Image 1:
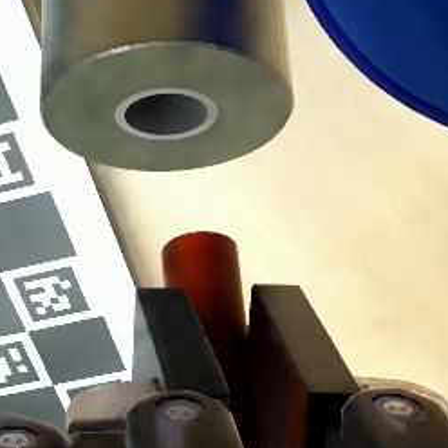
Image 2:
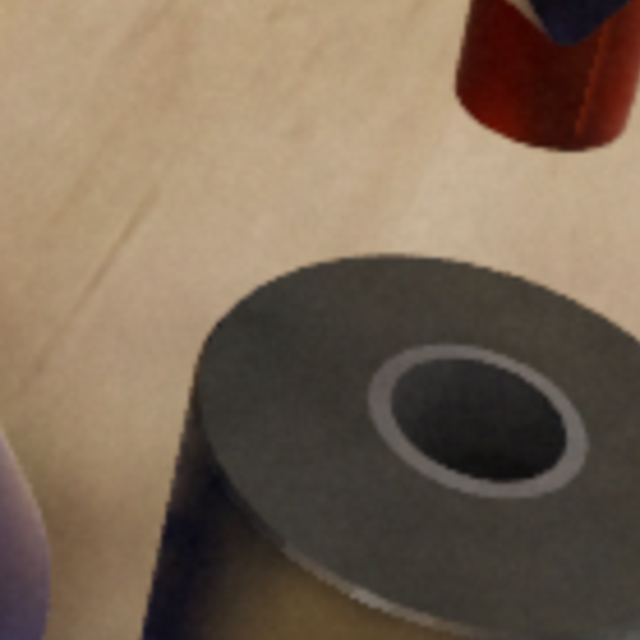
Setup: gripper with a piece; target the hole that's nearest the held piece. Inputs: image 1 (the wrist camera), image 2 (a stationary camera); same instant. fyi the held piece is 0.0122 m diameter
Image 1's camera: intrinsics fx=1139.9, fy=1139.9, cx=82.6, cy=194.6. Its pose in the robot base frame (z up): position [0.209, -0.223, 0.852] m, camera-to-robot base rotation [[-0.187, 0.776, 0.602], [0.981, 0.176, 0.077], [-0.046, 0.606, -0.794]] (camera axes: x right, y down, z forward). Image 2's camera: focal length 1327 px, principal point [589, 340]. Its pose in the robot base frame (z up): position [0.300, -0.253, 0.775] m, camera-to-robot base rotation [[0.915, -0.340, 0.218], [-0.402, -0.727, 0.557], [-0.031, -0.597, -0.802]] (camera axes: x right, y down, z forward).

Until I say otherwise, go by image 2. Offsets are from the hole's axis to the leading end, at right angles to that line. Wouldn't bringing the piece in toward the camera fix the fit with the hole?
Yes

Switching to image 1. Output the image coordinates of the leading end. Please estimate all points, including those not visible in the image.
[198, 247]

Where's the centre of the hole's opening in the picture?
[166, 114]

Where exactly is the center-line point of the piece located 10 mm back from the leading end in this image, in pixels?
[204, 304]

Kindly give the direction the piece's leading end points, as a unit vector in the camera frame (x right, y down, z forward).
[-0.03, -0.86, 0.50]

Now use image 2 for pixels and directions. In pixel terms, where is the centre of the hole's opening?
[480, 416]

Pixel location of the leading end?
[539, 109]

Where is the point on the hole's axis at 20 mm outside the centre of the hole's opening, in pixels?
[559, 202]

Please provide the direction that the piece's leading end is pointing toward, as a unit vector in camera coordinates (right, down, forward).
[-0.24, 0.78, 0.58]

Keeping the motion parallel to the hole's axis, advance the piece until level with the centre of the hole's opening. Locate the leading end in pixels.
[446, 381]

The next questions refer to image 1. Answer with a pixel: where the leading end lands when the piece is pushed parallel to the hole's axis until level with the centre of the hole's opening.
[192, 113]

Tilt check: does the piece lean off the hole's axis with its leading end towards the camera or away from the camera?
Away
